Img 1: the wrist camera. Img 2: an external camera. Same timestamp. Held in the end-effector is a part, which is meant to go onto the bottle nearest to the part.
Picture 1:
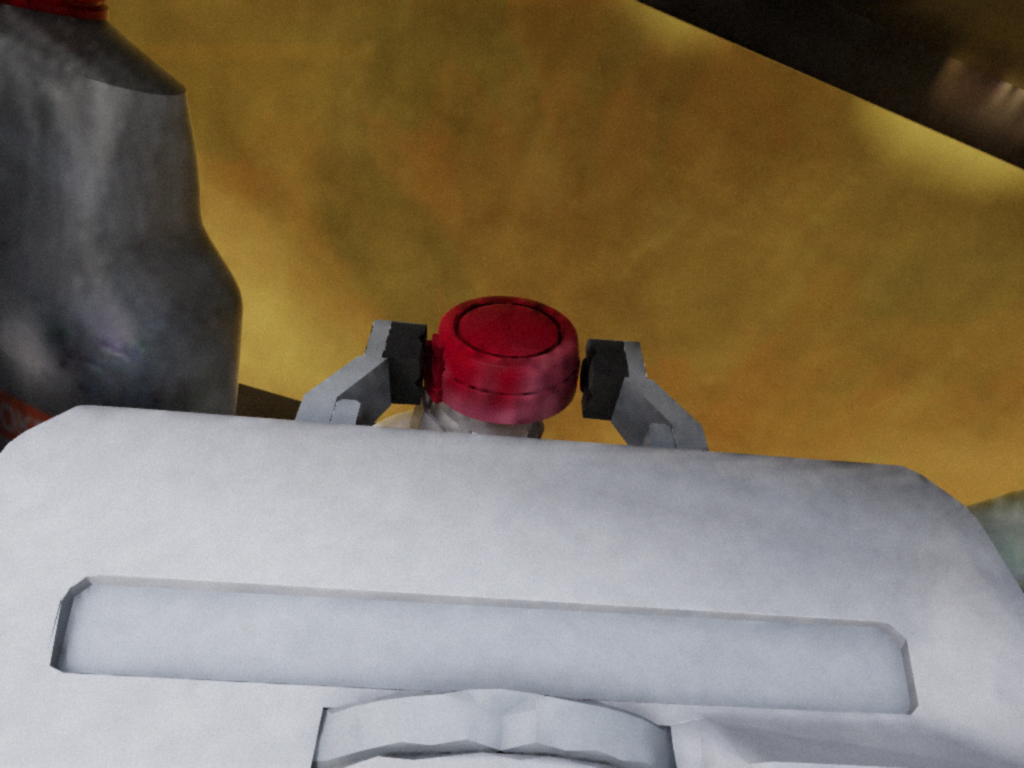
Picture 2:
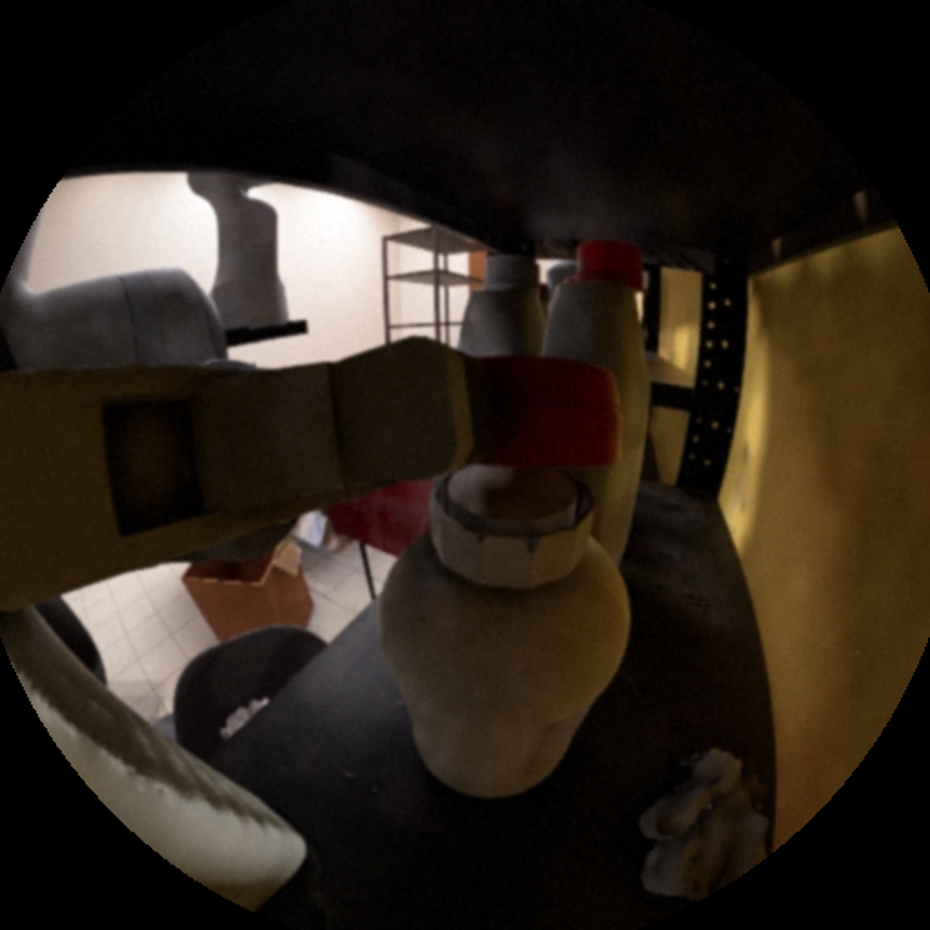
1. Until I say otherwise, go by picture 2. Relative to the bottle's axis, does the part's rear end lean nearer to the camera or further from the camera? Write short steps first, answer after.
Lower end at (519, 452)
10 mm back along its center line: (521, 408)
If it were straight, that would be at (521, 409)
The difference has a component of 2.9 px further from the camera
At about 1.12 px/mm, that's 2.9 / 1.12 = 2.6 mm
Its rear end leans asin(2.6 / 10) = 15° that way, so its lower end points nearer to the camera
Answer: further
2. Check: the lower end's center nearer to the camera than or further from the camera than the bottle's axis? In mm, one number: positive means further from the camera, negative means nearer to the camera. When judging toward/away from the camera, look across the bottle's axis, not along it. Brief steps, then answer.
Picture 2: lower end at (519, 452), bottle at (512, 485)
Picture 1: lower end at (500, 379), bottle at (485, 405)
Let g be the gap along the axis, d the offset away from picture 2's camera, and s the offset to the right in picture 2
s ≈ 1.2 mm
In picture 2 it looks 7.2 mm out along the axis: 0.89 g + 0.45 d = 7.2
In picture 1 it looks 1.4 mm across the axis (right is positive): -0.9 d - 0.43 s = 1.4
Solving: g = 9.2 mm, d = -2.1 mm
Answer: -2.1
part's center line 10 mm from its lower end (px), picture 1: (502, 352)
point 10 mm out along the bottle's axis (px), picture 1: (495, 379)
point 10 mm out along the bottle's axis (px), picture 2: (514, 446)
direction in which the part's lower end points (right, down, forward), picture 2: [-0.02, 0.99, 0.15]
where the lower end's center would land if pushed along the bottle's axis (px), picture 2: (517, 489)
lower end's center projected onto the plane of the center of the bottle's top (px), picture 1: (490, 403)
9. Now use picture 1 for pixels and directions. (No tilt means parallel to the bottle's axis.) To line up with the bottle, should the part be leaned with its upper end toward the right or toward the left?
Its upper end should be leaned toward the right.
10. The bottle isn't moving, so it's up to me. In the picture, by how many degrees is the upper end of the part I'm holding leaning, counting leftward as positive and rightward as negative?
14°
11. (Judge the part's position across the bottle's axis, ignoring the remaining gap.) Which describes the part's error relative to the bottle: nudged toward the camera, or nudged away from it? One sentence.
It's nudged away from the camera.
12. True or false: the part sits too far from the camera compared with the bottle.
True
